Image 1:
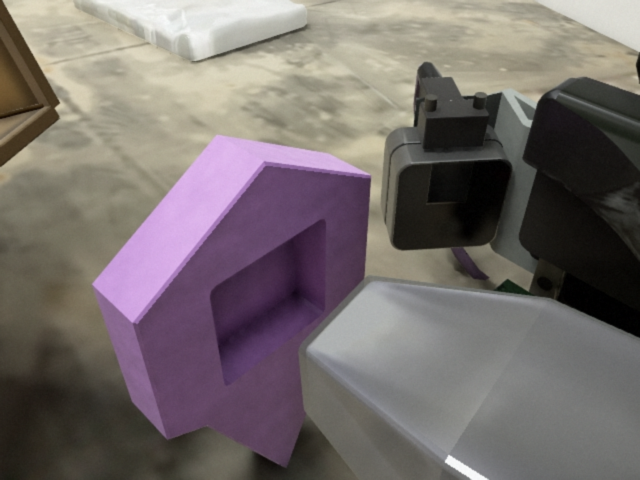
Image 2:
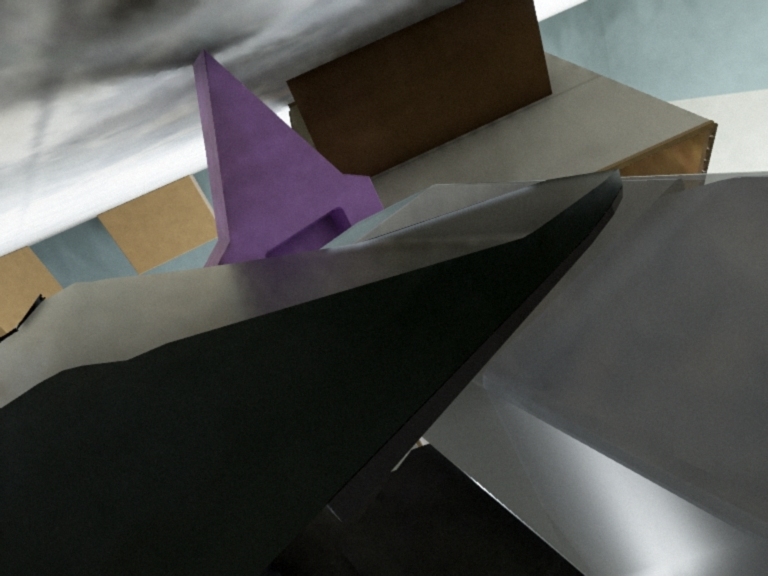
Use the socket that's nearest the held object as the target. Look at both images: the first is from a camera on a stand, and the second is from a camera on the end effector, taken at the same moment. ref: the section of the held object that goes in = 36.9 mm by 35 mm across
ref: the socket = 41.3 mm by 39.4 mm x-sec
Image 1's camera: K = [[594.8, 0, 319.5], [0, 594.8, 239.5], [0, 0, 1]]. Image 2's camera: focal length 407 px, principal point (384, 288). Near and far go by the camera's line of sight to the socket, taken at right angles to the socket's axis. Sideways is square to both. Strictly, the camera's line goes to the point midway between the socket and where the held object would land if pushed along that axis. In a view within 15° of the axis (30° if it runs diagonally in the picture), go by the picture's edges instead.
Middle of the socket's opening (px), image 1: (275, 302)
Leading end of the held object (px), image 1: (337, 343)
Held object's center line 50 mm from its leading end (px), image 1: (514, 447)
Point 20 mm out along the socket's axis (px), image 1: (326, 340)
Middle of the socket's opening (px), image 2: (325, 267)
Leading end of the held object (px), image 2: (347, 272)
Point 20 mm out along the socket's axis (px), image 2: (349, 271)
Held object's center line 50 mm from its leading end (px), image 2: (422, 300)
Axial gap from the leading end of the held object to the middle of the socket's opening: 0.0222 m
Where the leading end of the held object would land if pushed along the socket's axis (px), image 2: (321, 268)
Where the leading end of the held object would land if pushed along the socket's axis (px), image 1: (280, 301)
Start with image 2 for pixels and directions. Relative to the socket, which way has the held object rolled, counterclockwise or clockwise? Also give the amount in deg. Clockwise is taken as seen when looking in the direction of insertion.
Counterclockwise, 3 degrees
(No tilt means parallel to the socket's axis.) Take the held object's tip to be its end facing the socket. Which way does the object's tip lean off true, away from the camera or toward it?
Away
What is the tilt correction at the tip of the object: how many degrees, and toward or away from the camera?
4° toward the camera
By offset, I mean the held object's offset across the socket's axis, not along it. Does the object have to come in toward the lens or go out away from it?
out
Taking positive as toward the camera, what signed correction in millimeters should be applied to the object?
-1.9 mm
